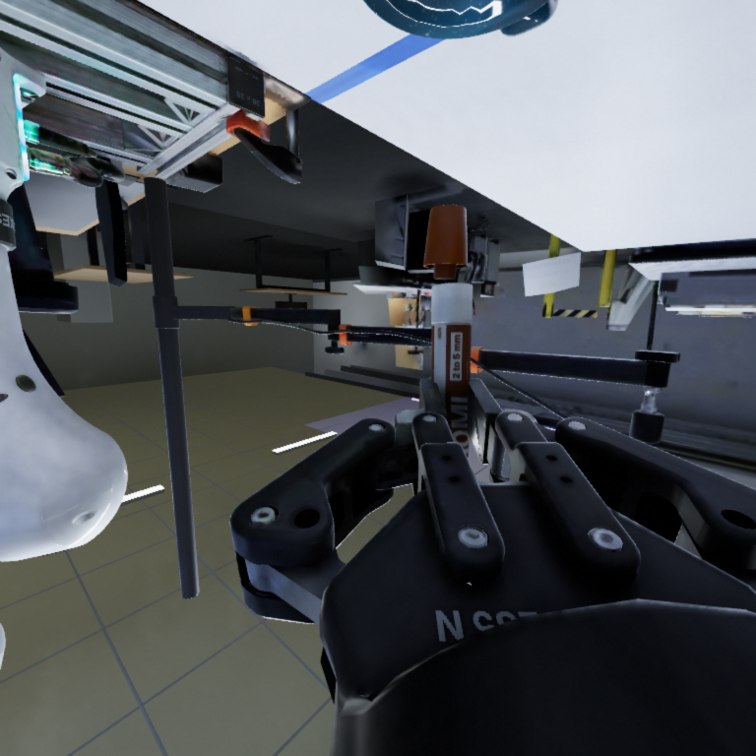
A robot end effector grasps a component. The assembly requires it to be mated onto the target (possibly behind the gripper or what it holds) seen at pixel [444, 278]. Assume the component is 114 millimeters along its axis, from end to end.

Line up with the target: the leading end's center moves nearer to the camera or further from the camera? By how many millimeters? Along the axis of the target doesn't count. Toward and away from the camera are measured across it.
Unclear from this view: somewhere between 17 mm nearer and 4 mm further. I'd look again from closer, or from another side.

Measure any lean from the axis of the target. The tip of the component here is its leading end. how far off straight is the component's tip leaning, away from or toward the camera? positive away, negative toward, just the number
+5°

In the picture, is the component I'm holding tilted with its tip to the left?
Yes

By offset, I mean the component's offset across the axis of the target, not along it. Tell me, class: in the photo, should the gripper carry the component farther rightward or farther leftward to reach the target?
It should carry it farther leftward.

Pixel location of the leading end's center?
(452, 286)

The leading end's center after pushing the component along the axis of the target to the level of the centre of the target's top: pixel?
(452, 279)
